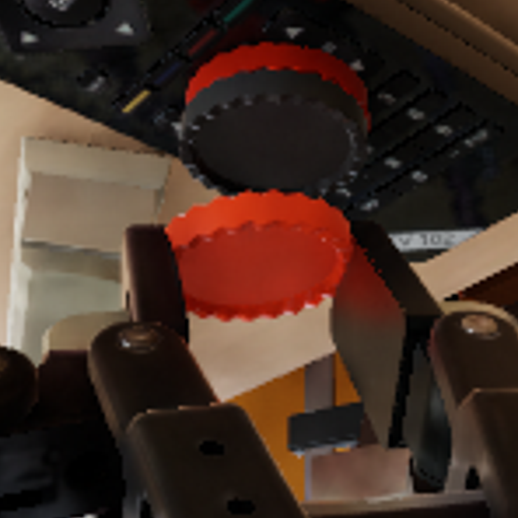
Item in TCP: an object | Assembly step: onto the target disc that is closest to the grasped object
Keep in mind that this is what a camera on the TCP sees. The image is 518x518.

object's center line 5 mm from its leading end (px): (255, 270)
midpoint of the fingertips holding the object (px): (249, 275)
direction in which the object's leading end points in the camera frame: [-0.02, -0.81, 0.58]
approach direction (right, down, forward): [0.11, -0.82, 0.57]
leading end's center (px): (252, 244)
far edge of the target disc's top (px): (271, 206)
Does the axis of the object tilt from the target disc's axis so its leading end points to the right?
no
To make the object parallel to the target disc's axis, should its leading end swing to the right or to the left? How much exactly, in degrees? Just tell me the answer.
right, 7 degrees
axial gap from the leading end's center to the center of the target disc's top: 17.5 mm
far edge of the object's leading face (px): (251, 290)
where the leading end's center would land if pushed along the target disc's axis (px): (254, 157)
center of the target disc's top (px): (273, 155)
